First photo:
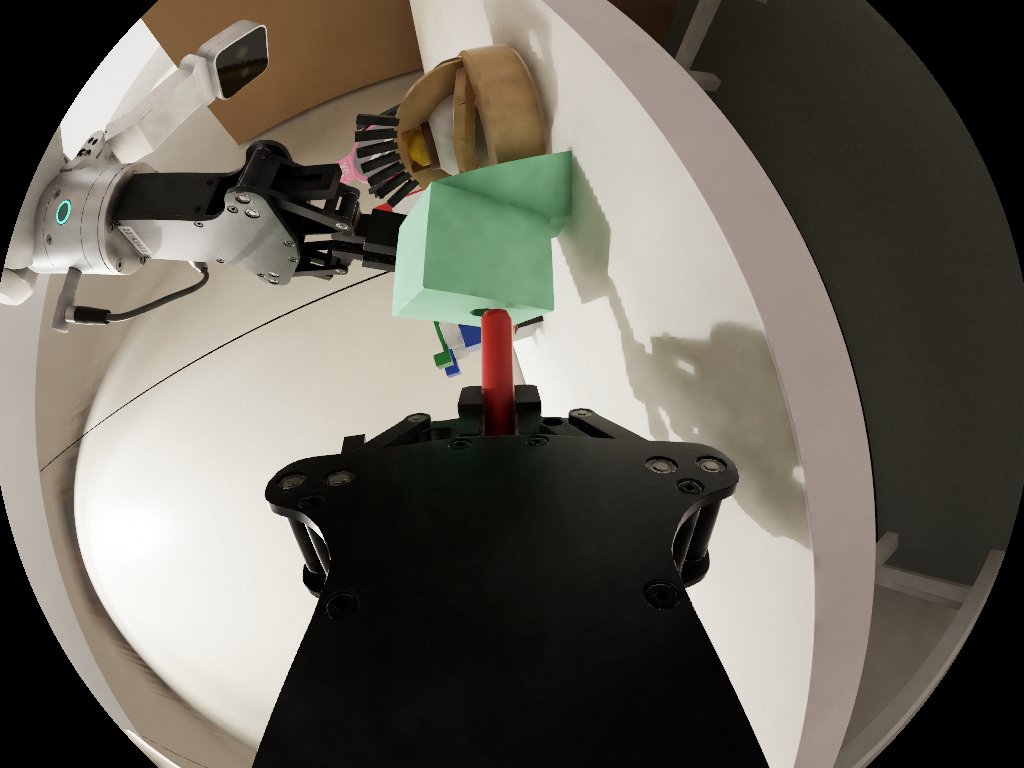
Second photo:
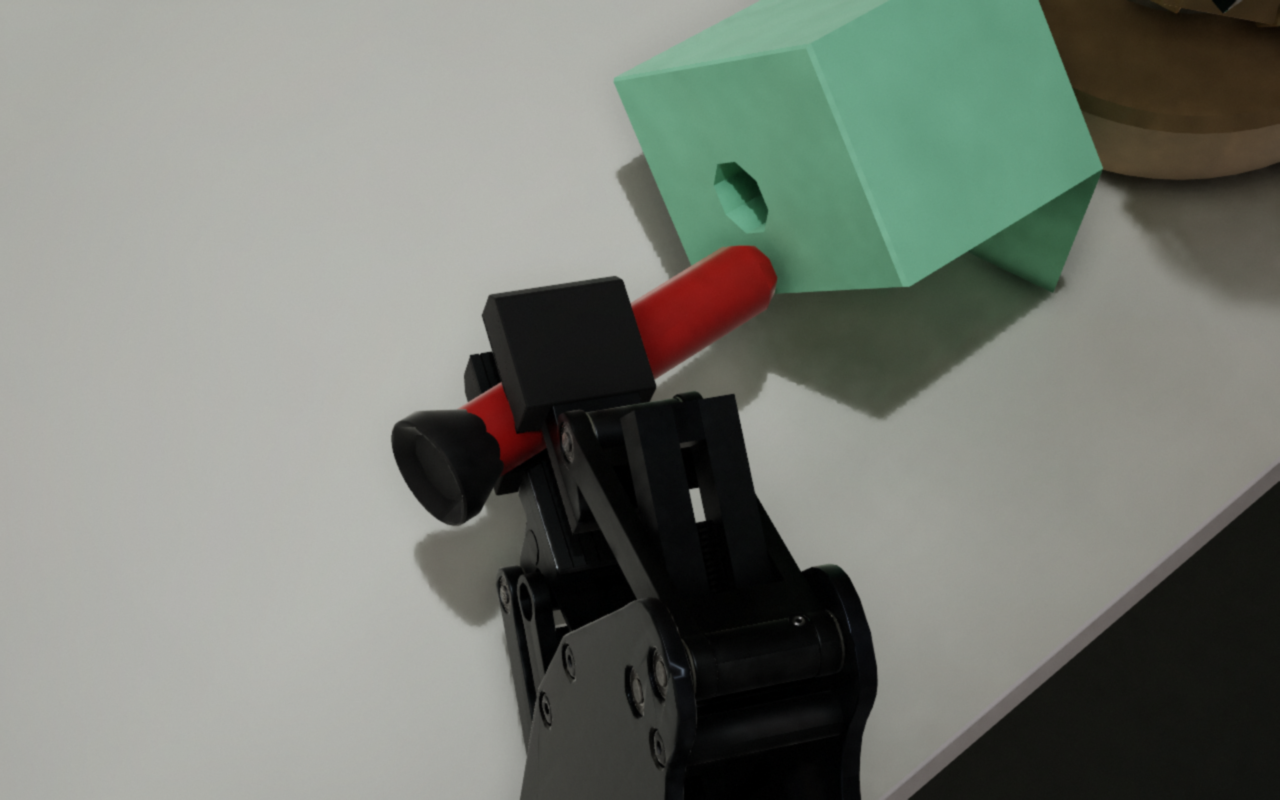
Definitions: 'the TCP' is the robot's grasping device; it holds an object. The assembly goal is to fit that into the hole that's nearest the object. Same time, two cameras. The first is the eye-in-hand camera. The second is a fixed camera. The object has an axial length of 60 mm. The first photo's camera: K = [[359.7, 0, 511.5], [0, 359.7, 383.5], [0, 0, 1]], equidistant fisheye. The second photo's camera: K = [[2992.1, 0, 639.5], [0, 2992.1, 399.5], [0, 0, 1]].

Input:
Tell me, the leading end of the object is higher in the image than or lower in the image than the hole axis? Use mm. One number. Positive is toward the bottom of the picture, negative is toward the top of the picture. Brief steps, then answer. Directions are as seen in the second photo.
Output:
Leading end at (760, 268), hole at (740, 197)
Gap along the axis ≈ 2.2 mm
Pushed straight in, it lands at (771, 261)
Its miss has a component of 70.5 px toward the bottom of the picture
Scale that way ≈ 7.08 px/mm
Offset = 70.5 / 7.08 = 10.0 mm
Final answer: 10.0

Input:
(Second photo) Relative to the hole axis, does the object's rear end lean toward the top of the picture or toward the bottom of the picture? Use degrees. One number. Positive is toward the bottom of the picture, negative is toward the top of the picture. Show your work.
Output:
Leading end at (760, 268)
50 mm back along its center line: (486, 438)
If it were straight, that would be at (483, 430)
The difference has a component of 8.0 px toward the bottom of the picture
At about 7.49 px/mm, that's 8.0 / 7.49 = 1.1 mm
Its rear end leans asin(1.1 / 50) = 1° that way, so its leading end points toward the top of the picture
Final answer: 1
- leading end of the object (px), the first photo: (496, 311)
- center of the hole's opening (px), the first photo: (484, 312)
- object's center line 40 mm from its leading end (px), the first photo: (499, 430)
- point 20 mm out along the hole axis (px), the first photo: (484, 366)
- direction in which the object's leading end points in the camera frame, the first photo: [-0.03, -1.00, 0.10]
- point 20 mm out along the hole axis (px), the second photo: (633, 259)
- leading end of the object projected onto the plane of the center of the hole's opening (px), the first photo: (496, 305)

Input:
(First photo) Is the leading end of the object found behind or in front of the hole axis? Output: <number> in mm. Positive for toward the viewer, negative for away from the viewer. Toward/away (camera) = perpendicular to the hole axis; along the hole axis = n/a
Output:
9.2

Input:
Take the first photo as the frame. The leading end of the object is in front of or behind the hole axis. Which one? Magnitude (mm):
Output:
in front, 9.2 mm

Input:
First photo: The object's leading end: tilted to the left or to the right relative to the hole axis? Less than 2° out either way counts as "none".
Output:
none
